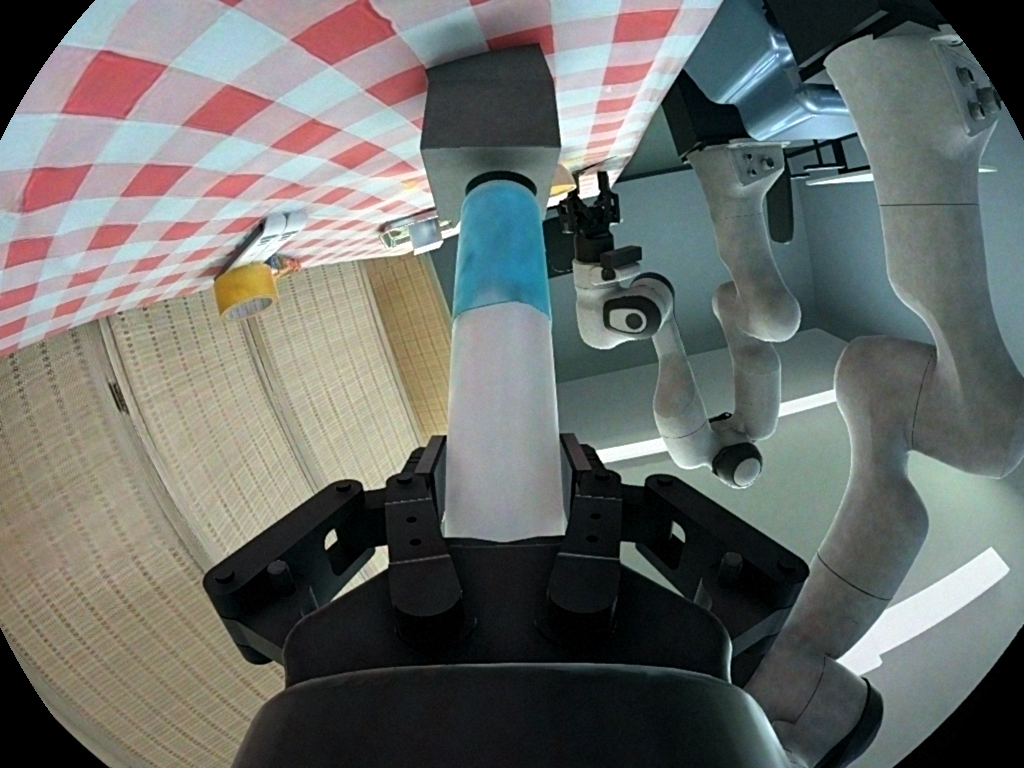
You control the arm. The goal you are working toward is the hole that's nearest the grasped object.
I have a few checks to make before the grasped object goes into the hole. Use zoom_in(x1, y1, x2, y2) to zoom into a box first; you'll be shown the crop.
zoom_in(310, 90, 720, 500)
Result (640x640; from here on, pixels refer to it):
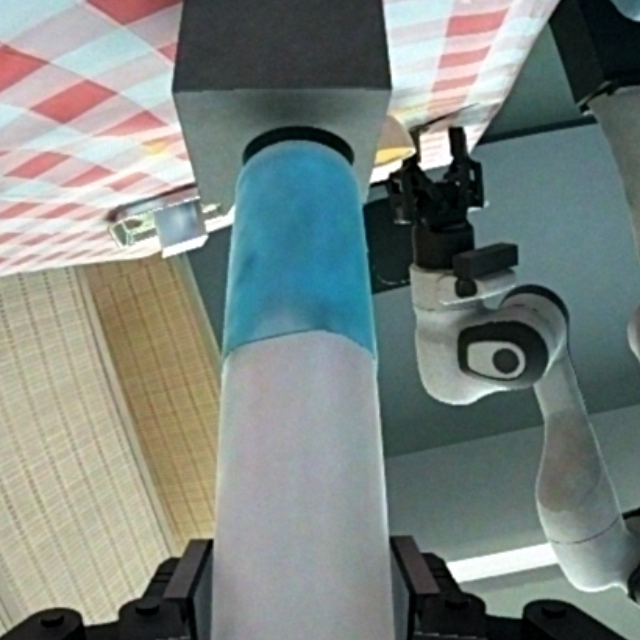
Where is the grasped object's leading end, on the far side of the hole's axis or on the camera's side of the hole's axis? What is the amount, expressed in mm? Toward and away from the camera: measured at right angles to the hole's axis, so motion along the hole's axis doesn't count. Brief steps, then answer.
Leading end at (297, 184), hole at (297, 158)
Gap along the axis ≈ 22.3 mm
Pushed straight in, it lands at (297, 137)
Its miss has a component of 21.5 px towards the camera
Scale that way ≈ 1.38 px/mm
Offset = 21.5 / 1.38 = 15.6 mm
So: camera's side, 15.6 mm
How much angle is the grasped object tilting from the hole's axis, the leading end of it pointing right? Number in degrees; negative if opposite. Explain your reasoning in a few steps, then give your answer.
Leading end at (297, 184)
50 mm back along its center line: (298, 282)
If it were straight, that would be at (299, 308)
The difference has a component of 0.4 px left
At about 3.02 px/mm, that's 0.4 / 3.02 = 0.1 mm
Its tail end leans asin(0.1 / 50) = 0° that way
So: 0
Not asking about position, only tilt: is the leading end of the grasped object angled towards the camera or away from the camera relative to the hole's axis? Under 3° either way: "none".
away
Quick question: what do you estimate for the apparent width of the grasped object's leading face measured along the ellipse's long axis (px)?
116 px
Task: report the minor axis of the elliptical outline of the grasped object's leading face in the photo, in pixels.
87 px
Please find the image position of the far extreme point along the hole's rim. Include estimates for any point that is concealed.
(298, 186)
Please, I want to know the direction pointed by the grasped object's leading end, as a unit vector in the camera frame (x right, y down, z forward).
[-0.02, -0.91, 0.42]
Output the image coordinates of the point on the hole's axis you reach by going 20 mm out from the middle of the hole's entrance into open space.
(298, 199)
